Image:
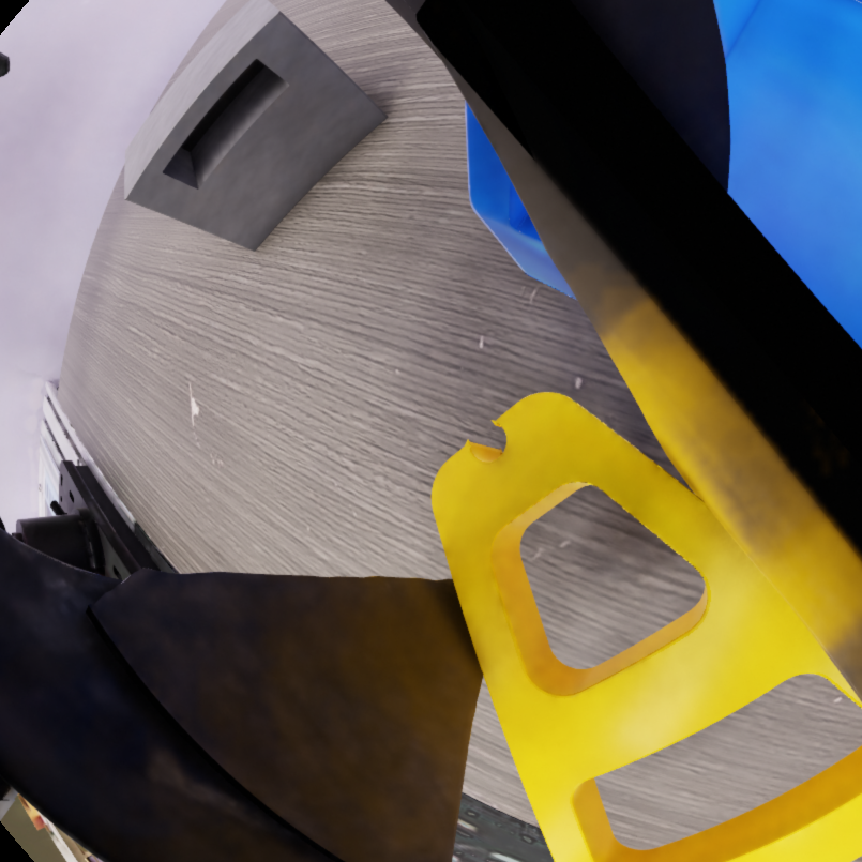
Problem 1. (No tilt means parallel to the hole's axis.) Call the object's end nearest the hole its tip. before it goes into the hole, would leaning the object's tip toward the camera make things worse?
no
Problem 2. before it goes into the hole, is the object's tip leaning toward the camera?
no
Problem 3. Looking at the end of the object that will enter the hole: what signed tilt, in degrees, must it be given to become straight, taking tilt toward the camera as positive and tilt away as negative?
10°
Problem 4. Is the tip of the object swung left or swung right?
It's swung right.
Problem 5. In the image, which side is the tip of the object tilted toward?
Right
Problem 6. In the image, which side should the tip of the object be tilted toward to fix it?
Left
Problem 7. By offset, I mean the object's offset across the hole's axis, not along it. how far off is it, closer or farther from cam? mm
farther, 3.6 mm
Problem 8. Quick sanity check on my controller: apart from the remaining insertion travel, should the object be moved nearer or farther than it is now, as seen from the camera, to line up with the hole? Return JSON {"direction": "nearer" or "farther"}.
{"direction": "nearer"}
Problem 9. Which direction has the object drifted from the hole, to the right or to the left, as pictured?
It has drifted to the right.
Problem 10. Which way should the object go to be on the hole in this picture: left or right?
left
